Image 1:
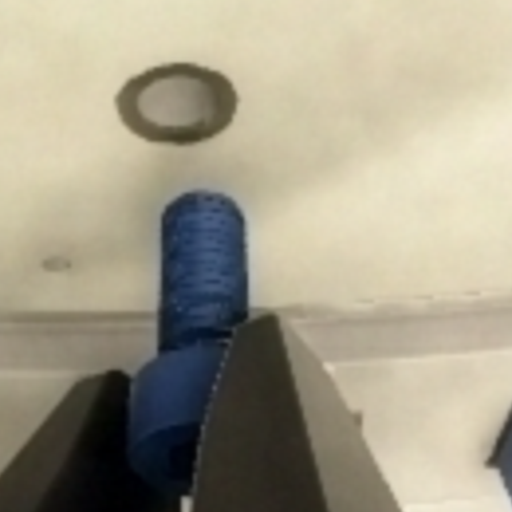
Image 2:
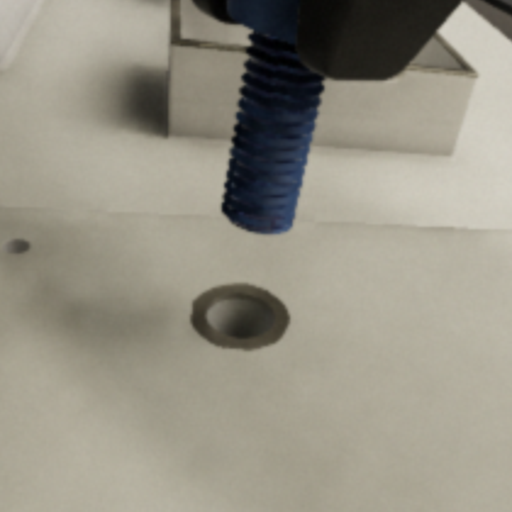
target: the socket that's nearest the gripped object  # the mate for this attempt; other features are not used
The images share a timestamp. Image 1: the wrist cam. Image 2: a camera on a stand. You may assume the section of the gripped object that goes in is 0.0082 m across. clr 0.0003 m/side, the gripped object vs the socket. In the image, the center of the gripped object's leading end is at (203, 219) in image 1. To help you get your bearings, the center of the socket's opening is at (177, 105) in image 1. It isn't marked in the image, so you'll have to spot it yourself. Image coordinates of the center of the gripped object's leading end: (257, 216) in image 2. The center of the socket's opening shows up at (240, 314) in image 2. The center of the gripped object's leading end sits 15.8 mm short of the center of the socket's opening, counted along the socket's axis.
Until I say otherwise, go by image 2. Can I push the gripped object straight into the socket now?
No. Swing the gripped object's tail end 4 degrees to the left and 4 degrees toward the viewer, pivoting on its leading end. Shift the gripped object 1 mm to the left and 2 mm away from the viewer. Then slide it straight in.
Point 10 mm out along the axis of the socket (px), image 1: (183, 176)
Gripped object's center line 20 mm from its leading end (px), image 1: (204, 384)
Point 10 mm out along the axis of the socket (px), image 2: (248, 251)
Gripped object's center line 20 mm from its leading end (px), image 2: (293, 31)
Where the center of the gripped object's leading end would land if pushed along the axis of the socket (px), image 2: (243, 323)
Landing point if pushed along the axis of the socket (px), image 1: (193, 103)
